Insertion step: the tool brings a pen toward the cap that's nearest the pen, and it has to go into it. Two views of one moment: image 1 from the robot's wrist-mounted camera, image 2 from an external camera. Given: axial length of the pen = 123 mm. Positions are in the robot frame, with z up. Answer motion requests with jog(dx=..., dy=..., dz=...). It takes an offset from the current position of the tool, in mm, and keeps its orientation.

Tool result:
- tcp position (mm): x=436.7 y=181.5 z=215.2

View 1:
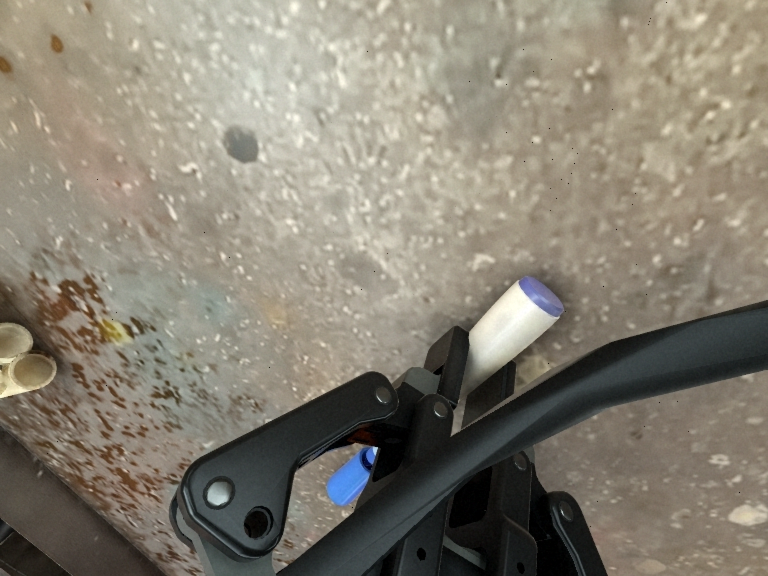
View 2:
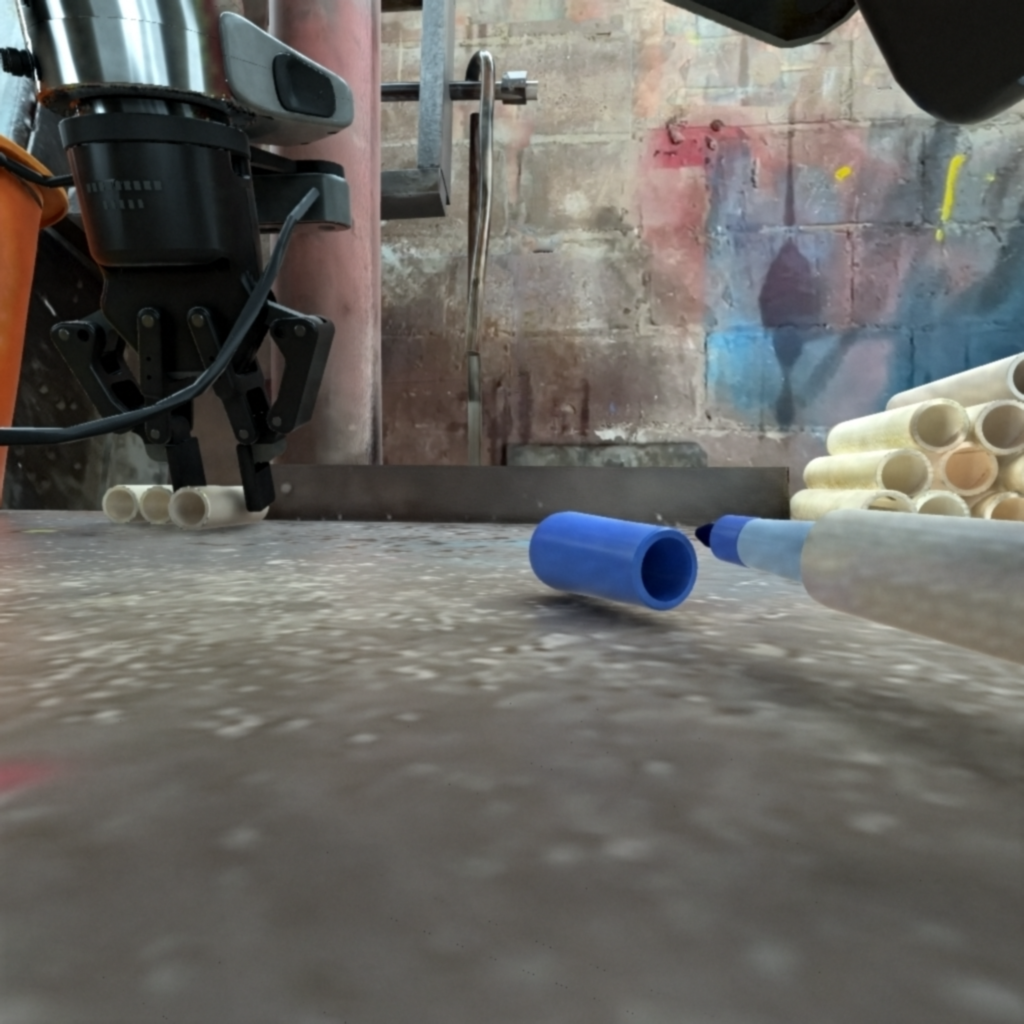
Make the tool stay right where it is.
jog(dx=0.0, dy=0.0, dz=0.0)
